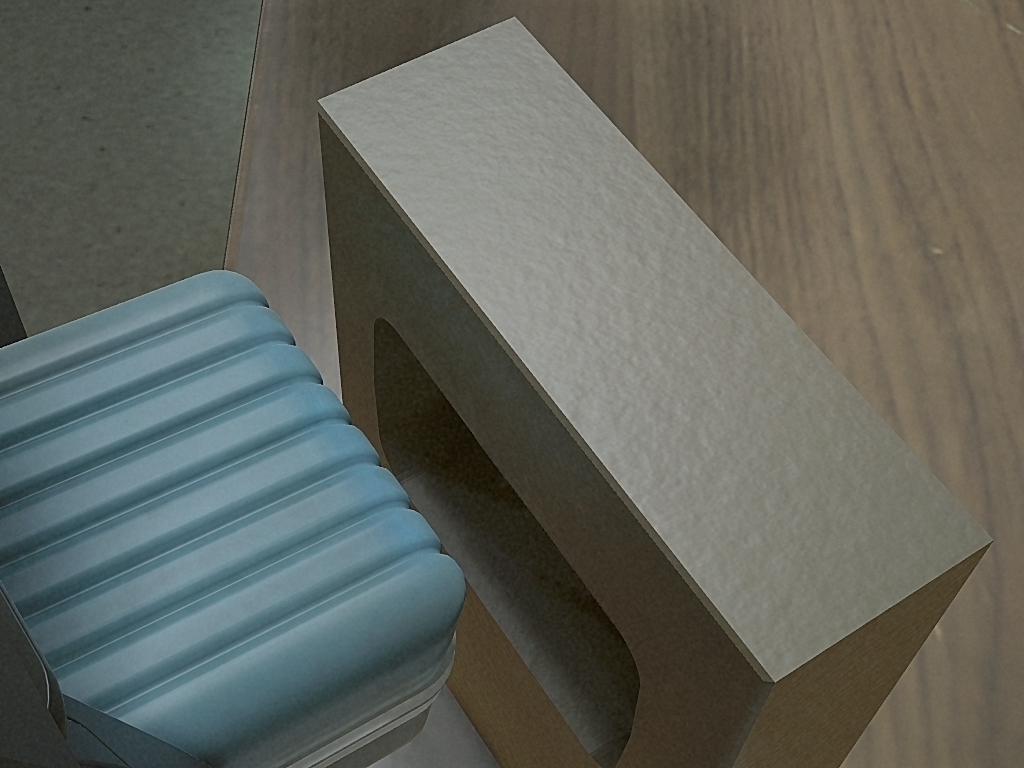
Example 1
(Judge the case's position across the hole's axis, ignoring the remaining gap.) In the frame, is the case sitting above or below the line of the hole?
Above
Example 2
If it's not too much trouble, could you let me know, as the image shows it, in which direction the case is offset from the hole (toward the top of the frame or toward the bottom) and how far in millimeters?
Toward the top of the frame, 20 mm
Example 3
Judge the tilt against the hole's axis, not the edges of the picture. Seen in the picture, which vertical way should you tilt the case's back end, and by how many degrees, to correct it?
Down, 2°
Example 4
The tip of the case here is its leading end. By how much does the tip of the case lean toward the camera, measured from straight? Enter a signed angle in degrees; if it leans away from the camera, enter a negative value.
-8°
